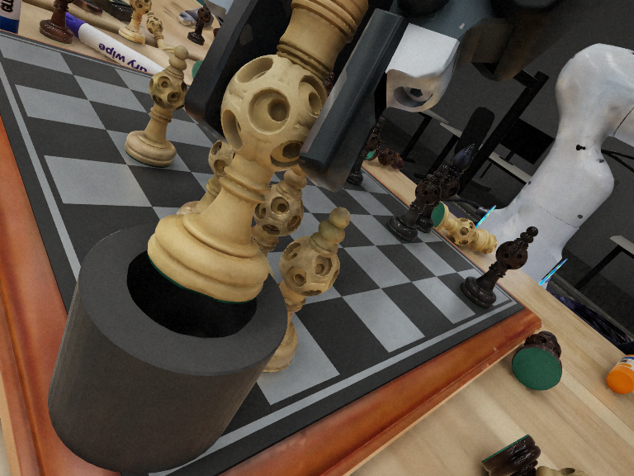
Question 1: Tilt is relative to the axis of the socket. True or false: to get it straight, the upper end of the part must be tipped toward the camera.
True
